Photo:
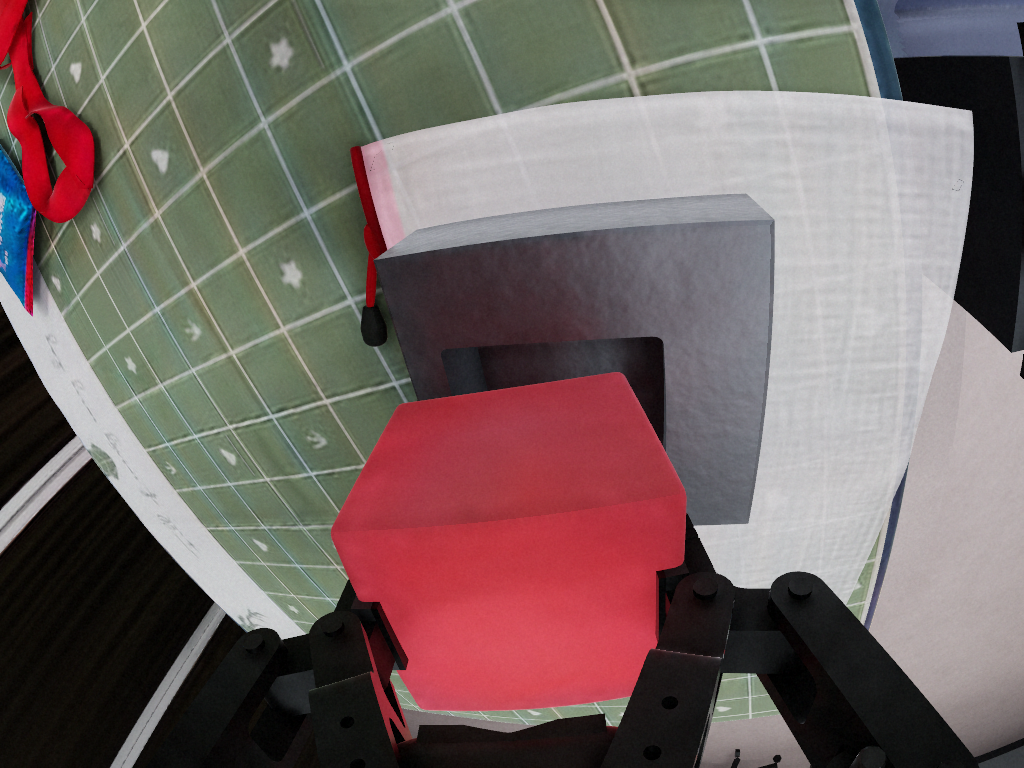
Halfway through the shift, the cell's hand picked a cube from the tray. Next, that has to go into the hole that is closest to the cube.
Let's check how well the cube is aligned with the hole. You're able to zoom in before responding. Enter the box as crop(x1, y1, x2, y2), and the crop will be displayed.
crop(230, 170, 680, 620)
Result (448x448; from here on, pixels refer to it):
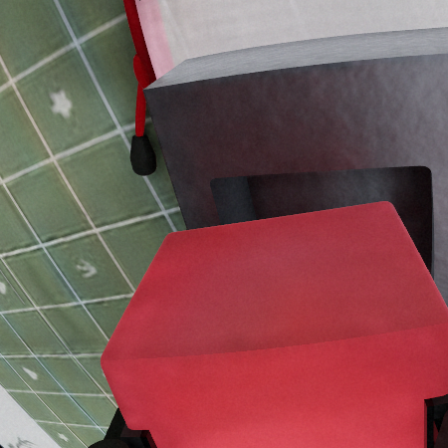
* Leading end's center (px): [293, 309]
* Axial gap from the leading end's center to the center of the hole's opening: 26 mm
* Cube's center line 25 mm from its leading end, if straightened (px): [276, 364]
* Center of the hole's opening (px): [329, 262]
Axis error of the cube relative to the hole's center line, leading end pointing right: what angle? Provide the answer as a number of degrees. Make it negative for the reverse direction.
-9.7
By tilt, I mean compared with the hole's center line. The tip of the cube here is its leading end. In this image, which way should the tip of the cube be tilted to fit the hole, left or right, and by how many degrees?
Right, 9.7 degrees
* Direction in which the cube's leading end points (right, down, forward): [0.02, -0.38, 0.93]
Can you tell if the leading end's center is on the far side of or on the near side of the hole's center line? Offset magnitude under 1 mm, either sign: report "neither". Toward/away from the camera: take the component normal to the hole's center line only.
Far side
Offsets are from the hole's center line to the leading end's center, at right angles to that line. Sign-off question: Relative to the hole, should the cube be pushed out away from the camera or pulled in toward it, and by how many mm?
In toward the camera, 3 mm
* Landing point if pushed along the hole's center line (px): [307, 262]
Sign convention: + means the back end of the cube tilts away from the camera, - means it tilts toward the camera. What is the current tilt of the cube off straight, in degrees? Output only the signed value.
-12.9
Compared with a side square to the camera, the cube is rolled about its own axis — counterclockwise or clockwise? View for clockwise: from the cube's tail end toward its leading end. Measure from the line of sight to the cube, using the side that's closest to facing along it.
Counterclockwise
